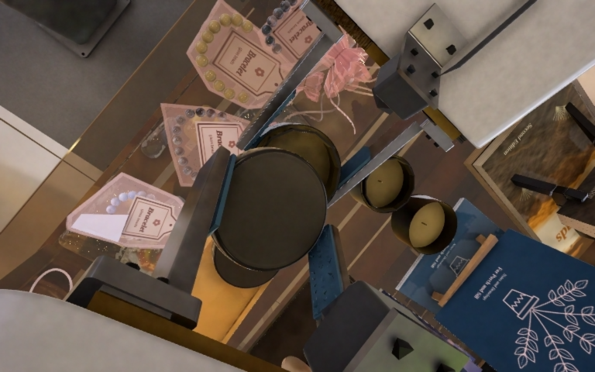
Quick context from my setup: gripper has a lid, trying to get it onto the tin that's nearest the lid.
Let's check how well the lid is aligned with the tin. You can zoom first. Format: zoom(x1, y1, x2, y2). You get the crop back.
zoom(100, 62, 410, 372)
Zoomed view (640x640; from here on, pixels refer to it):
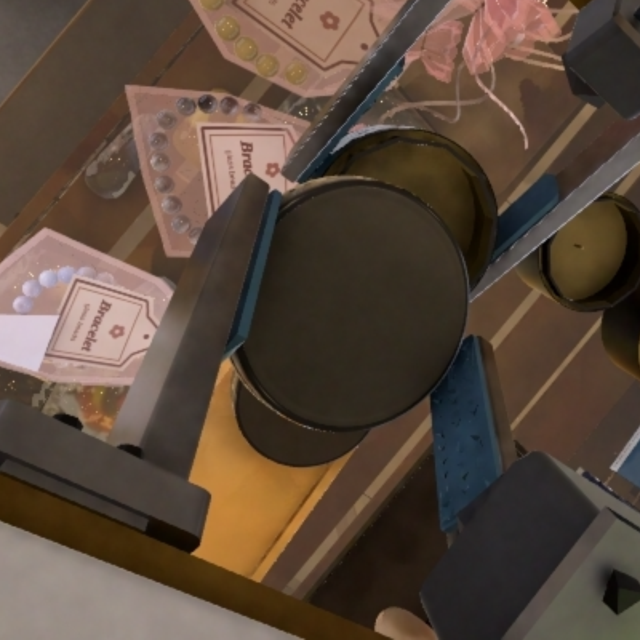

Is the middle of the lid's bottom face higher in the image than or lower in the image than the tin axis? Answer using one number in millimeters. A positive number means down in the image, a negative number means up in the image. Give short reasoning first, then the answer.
Leading end at (346, 301), tin at (410, 231)
Gap along the axis ≈ 30.0 mm
Pushed straight on, it lands at (331, 276)
Its miss has a component of 41.2 px down in the image
Scale that way ≈ 3.13 px/mm
Offset = 41.2 / 3.13 = 13.2 mm
Answer: 13.2

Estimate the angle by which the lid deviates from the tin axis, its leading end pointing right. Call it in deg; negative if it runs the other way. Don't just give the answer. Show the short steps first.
Leading end at (346, 301)
10 mm back along its center line: (360, 308)
If it were straight, that would be at (353, 312)
The difference has a component of 7.8 px right
At about 3.9 px/mm, that's 7.8 / 3.9 = 2.0 mm
Its rear end leans asin(2.0 / 10) = 12° that way, so its leading end points left
Answer: -12

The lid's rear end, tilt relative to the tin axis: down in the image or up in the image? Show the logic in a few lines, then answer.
Leading end at (346, 301)
10 mm back along its center line: (360, 308)
If it were straight, that would be at (353, 312)
The difference has a component of 3.5 px up in the image
At about 3.79 px/mm, that's 3.5 / 3.79 = 0.9 mm
Its rear end leans asin(0.9 / 10) = 5° that way, so its leading end points down in the image
Answer: Up
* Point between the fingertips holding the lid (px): (359, 289)
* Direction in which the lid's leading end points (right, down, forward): [-0.43, -0.09, 0.90]
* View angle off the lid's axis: 23°
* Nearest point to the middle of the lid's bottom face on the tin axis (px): (437, 249)
